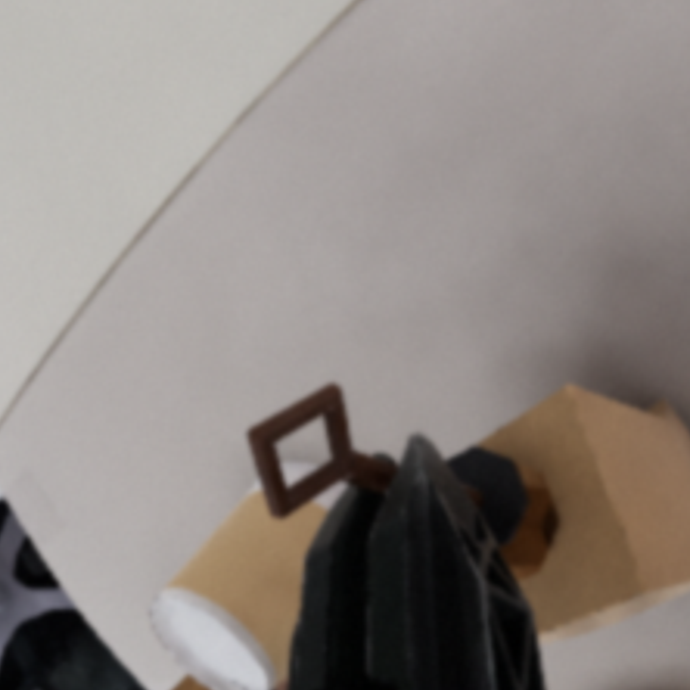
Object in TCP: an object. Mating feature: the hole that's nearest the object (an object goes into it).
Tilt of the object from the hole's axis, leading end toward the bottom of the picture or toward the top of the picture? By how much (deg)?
down, 4°
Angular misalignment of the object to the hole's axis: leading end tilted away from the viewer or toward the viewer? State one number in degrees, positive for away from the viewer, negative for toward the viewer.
13
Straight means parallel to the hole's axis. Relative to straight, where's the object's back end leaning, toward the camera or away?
It's leaning toward the camera.
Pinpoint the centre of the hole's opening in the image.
(502, 522)
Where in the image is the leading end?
(477, 502)
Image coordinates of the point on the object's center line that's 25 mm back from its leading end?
(420, 486)
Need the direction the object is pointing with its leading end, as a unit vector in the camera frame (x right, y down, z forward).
[0.54, 0.45, 0.71]
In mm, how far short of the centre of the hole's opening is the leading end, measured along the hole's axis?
8 mm
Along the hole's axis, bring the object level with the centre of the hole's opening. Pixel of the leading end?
(498, 504)
